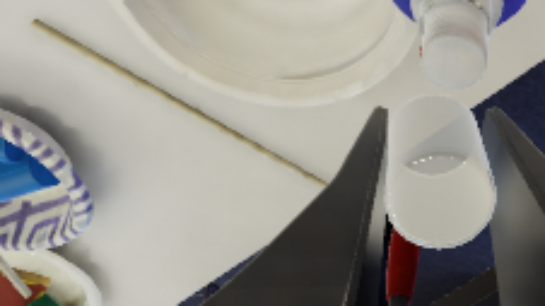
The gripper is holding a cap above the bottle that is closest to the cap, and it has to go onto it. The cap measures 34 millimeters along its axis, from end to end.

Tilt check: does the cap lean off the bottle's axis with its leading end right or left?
left
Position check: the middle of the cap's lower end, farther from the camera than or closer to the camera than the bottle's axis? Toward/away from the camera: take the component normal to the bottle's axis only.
farther
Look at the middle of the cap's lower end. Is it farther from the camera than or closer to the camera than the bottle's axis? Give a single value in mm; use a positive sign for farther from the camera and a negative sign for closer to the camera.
8.4
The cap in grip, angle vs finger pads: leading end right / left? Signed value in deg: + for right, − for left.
0
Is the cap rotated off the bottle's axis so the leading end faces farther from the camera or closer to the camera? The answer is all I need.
farther
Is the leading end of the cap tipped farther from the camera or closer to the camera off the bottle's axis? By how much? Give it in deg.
farther, 22 degrees
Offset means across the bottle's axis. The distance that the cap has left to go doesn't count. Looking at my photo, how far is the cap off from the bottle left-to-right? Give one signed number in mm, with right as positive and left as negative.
-4.1 mm
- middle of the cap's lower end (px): (433, 136)
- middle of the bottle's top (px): (453, 65)
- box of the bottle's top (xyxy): [420, 37, 486, 91]
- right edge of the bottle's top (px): (487, 67)
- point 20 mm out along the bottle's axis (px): (451, 116)
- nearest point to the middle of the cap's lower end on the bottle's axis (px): (451, 111)
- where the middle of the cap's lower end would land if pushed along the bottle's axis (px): (436, 89)
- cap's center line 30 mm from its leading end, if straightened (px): (425, 236)
